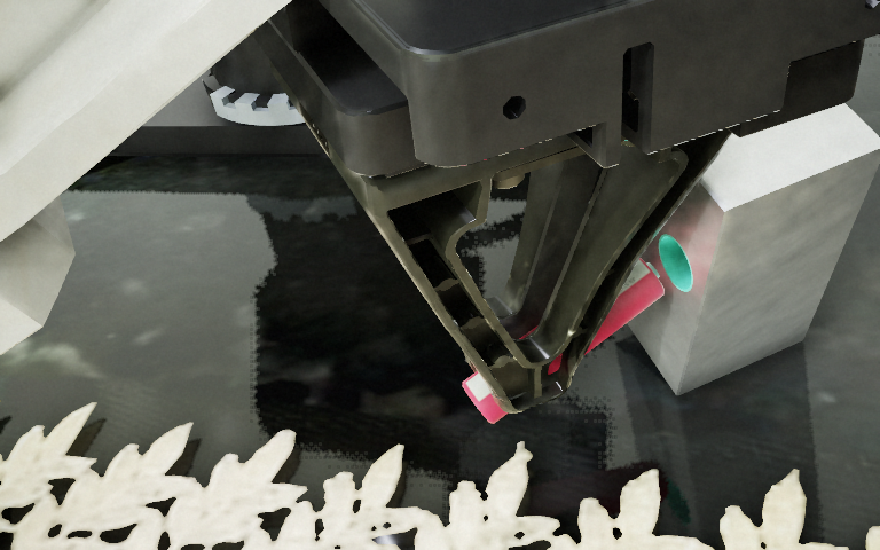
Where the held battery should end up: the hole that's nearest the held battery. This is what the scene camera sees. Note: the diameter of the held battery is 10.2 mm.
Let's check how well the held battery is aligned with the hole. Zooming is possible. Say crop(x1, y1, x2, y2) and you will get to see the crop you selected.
crop(580, 200, 700, 320)
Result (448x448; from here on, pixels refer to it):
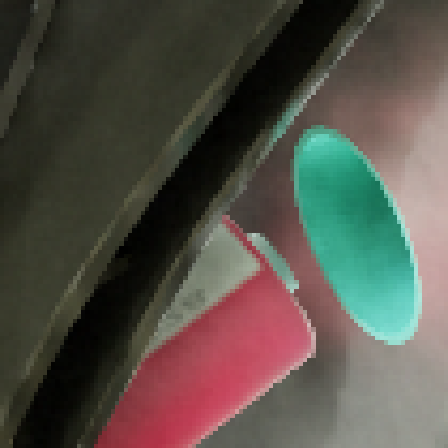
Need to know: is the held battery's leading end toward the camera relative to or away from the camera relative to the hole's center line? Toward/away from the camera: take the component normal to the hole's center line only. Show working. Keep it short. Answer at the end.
Leading end at [276, 259], hole at [355, 235]
Gap along the axis ≈ 1.8 mm
Pushed straight in, it lands at [306, 247]
Its miss has a component of 50.3 px away from the camera
Scale that way ≈ 7.8 px/mm
Offset = 50.3 / 7.8 = 6.4 mm
Answer: Away
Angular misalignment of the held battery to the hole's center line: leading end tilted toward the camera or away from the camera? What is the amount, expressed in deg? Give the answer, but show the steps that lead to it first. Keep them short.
If it were straight, the held battery would be seen about 67° from end-on
It's seen about 81° from end-on
Its back end leans 81 - 67 = 14° away from the camera, so its leading end points toward the camera
Answer: Toward, 14°
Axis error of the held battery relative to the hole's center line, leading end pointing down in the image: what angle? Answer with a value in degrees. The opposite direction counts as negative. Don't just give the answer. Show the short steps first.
Leading end at [276, 259]
10 mm back along its center line: [126, 374]
If it were straight, that would be at [111, 328]
The difference has a component of 48.5 px down in the image
At about 19.1 px/mm, that's 48.5 / 19.1 = 2.5 mm
Its back end leans asin(2.5 / 10) = 14° that way, so its leading end points up in the image
Answer: -14
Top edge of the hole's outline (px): [313, 136]
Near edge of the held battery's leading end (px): [294, 257]
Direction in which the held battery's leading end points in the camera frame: [0.80, -0.61, -0.01]
